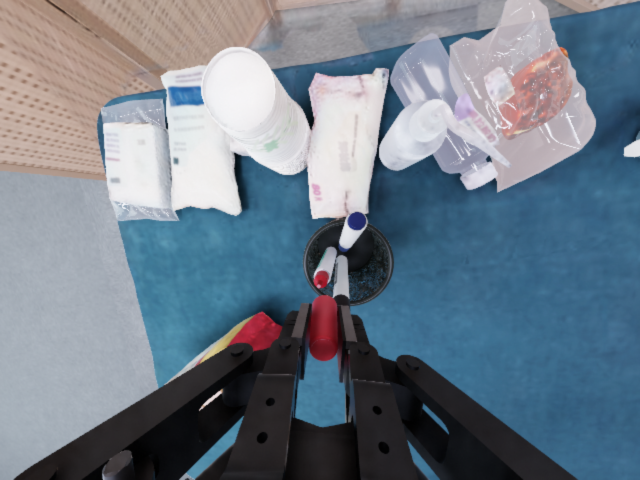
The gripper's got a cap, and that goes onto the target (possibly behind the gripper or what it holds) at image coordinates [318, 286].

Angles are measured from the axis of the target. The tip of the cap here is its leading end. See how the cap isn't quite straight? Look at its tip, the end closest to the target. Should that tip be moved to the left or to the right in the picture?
Right
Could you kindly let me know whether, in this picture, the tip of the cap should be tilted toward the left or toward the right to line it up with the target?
The tip should be tilted toward the right.
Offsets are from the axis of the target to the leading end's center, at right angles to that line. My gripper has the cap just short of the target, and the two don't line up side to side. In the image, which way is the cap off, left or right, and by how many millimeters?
Right, 7 mm
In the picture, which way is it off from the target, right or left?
right
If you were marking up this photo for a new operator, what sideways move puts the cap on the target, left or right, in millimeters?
Left, 7 mm
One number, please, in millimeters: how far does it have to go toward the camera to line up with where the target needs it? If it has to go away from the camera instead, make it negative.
+1 mm
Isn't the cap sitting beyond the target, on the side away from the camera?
Yes
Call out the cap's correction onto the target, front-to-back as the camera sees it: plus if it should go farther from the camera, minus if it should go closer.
-1 mm
